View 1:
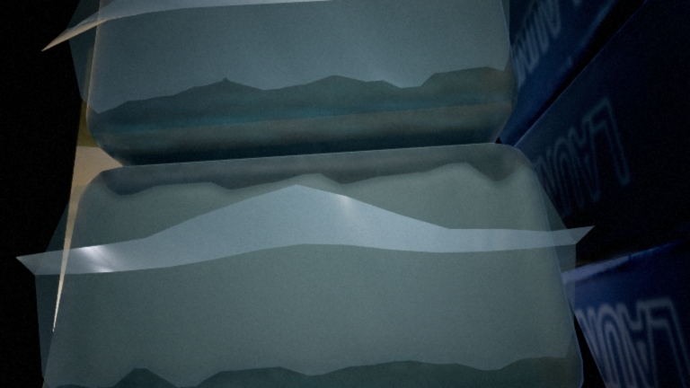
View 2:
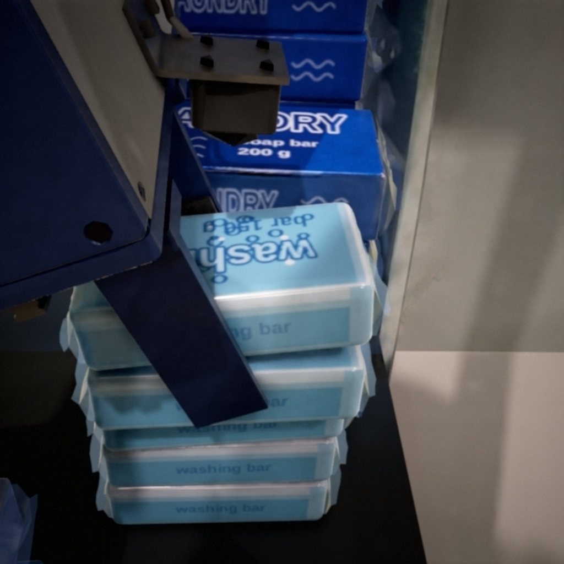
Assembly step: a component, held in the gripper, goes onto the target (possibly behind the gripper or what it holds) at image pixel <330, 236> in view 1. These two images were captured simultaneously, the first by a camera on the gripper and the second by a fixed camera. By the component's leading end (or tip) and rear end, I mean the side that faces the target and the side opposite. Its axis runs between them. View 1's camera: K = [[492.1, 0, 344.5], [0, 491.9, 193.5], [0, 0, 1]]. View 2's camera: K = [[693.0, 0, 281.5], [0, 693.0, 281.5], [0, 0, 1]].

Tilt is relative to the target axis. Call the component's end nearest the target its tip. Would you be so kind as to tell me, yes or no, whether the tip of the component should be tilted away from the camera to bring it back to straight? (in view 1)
No
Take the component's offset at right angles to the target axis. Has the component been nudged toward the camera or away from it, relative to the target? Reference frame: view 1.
Away from it
